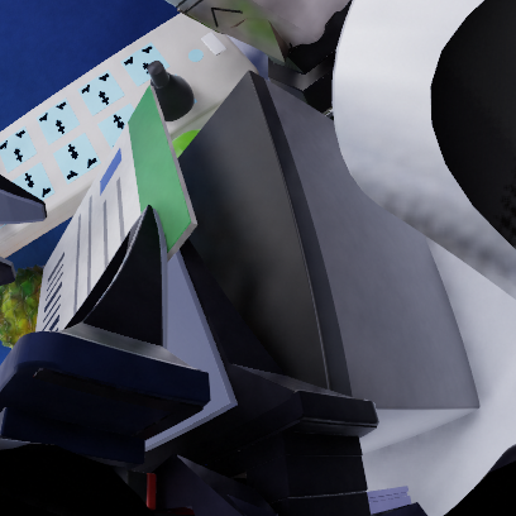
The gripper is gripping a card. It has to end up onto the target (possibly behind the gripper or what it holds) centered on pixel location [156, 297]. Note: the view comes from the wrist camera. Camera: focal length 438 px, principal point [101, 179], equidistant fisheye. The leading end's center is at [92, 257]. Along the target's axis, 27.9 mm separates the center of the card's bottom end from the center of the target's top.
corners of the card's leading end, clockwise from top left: [154, 86], [198, 224], [30, 425], [47, 270]
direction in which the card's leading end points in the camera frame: [0.90, 0.37, 0.24]
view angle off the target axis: 63.8 degrees
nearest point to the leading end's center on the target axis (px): [93, 278]
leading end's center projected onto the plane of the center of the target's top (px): [153, 276]

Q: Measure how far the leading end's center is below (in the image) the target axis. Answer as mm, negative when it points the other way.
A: -8

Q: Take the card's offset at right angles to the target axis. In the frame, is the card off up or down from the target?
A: up

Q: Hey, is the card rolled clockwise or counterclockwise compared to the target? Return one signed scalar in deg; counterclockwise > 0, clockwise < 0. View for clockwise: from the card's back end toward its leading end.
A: 14.0

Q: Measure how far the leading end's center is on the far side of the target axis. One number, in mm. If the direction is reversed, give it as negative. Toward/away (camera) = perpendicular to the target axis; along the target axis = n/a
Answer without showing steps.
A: 9

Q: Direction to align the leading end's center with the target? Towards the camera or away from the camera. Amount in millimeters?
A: 9 mm towards

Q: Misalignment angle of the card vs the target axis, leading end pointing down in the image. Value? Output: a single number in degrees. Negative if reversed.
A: 1.3

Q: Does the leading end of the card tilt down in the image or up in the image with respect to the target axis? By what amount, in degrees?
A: 1.3 degrees down
